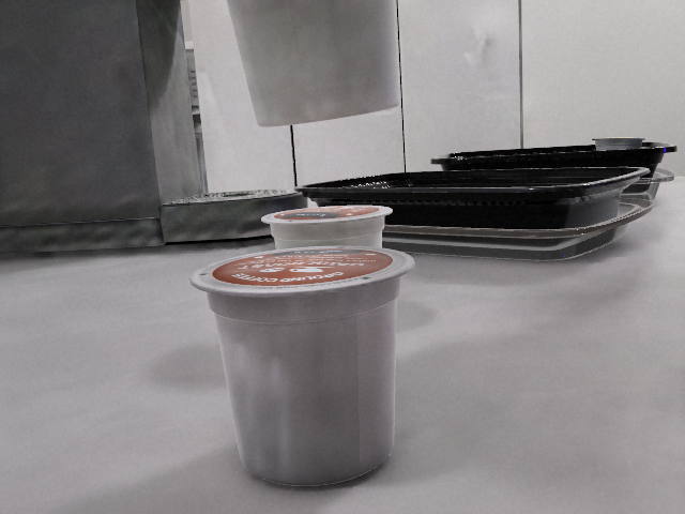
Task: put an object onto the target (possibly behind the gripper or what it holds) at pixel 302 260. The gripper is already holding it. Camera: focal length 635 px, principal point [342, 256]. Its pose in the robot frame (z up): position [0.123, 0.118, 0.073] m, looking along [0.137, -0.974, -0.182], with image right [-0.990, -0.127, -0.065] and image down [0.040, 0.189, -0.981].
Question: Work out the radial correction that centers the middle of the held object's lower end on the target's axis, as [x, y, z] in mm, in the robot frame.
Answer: [4.4, 26.1, 0.0]
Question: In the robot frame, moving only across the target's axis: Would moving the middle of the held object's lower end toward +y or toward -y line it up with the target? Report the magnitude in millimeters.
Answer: +y, 26 mm
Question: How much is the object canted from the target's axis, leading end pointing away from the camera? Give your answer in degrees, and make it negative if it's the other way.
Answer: 4
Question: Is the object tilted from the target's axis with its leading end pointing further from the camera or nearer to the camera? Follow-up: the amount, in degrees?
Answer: Further, 4°
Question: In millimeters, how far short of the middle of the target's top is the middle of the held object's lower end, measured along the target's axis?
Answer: 33 mm
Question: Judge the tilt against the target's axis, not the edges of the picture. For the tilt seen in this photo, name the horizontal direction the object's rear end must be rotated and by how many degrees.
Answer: Right, 5°
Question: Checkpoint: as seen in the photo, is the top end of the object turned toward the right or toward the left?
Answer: left
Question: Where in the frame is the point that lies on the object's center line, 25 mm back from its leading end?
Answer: [313, 14]
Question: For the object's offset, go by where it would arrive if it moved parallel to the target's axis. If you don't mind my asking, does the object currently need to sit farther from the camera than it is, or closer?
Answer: closer
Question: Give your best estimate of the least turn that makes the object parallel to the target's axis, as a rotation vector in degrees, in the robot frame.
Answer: [5, -4, 0]
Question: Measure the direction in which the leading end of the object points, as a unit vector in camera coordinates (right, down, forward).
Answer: [0.14, 0.95, 0.26]
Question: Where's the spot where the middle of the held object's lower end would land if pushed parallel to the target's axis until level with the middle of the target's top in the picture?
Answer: [337, 241]
